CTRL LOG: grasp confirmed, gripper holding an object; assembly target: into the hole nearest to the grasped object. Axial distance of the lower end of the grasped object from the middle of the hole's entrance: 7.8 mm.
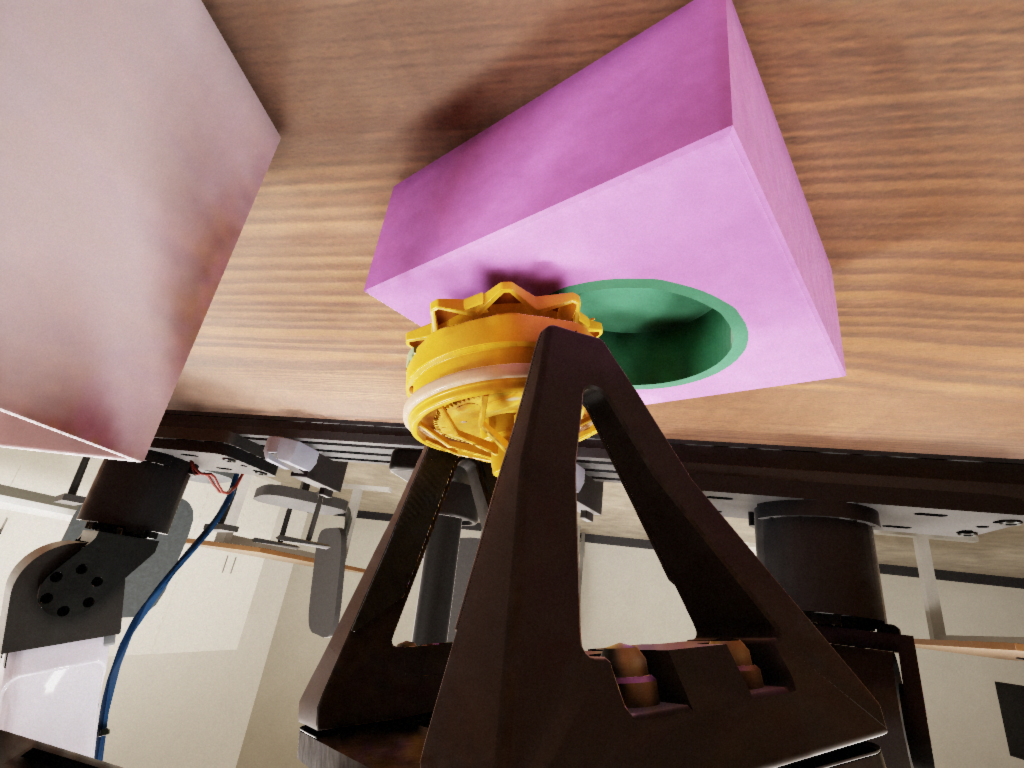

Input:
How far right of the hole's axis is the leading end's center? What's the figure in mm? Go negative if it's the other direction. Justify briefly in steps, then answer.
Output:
Leading end at (504, 337), hole at (626, 344)
Gap along the axis ≈ 7.8 mm
Pushed straight in, it lands at (508, 311)
Its miss has a component of 121.0 px left
Scale that way ≈ 3.67 px/mm
Offset = 121.0 / 3.67 = 33.0 mm
Answer: -33.0
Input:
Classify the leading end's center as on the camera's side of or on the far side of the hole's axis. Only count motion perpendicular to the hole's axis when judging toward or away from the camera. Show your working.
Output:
Leading end at (504, 337), hole at (626, 344)
Gap along the axis ≈ 7.8 mm
Pushed straight in, it lands at (508, 311)
Its miss has a component of 21.9 px towards the camera
Scale that way ≈ 1.85 px/mm
Offset = 21.9 / 1.85 = 11.8 mm
Answer: Camera's side
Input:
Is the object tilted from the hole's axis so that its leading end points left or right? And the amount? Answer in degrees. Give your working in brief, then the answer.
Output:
Leading end at (504, 337)
20 mm back along its center line: (509, 408)
If it were straight, that would be at (493, 408)
The difference has a component of 16.2 px right
At about 4.06 px/mm, that's 16.2 / 4.06 = 4.0 mm
Its rear end leans asin(4.0 / 20) = 12° that way, so its leading end points left
Answer: 12 degrees left
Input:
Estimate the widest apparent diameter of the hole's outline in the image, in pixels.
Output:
203
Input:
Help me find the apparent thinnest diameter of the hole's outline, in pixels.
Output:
97
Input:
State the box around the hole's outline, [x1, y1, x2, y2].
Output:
[529, 287, 732, 384]
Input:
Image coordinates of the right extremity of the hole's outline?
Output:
(728, 353)
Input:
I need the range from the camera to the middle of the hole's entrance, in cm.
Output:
14.9 cm
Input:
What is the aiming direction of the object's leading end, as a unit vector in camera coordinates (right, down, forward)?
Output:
[-0.07, -0.91, 0.41]
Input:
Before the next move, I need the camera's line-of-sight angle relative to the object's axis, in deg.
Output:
61
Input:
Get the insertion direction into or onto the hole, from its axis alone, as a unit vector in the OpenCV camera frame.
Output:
[0.13, -0.91, 0.40]
